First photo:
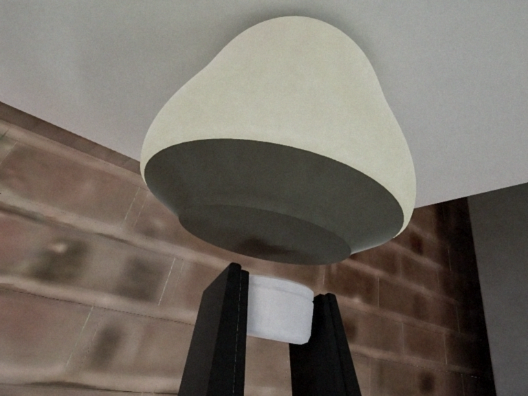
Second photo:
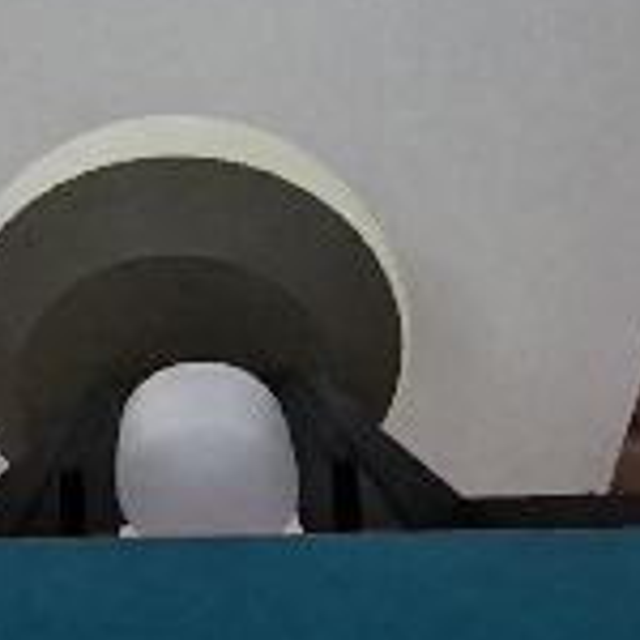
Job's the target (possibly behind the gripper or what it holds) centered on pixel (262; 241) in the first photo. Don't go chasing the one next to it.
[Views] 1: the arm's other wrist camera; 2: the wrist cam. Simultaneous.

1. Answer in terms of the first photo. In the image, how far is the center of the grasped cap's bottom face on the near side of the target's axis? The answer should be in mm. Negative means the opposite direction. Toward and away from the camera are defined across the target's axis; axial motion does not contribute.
1.7

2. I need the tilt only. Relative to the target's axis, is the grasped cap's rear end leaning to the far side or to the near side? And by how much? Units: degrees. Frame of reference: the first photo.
near side, 4 degrees

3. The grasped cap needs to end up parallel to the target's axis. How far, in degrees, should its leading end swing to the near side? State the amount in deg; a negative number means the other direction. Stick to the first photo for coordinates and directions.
4

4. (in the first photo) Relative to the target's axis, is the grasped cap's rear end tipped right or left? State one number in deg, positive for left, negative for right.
-2

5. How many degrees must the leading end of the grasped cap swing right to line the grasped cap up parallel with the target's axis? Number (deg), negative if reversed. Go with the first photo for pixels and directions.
2
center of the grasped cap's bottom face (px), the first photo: [272, 285]
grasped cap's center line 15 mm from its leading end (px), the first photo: [266, 329]
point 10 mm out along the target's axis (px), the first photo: [257, 265]
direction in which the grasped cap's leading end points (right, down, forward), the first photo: [0.16, -0.86, 0.49]
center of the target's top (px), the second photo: [173, 398]
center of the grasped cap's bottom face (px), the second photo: [202, 432]
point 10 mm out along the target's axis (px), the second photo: [174, 430]
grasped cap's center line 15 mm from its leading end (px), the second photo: [206, 488]
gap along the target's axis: 16.5 mm
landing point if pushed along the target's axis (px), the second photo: [197, 379]
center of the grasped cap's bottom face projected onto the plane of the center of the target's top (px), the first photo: [279, 244]
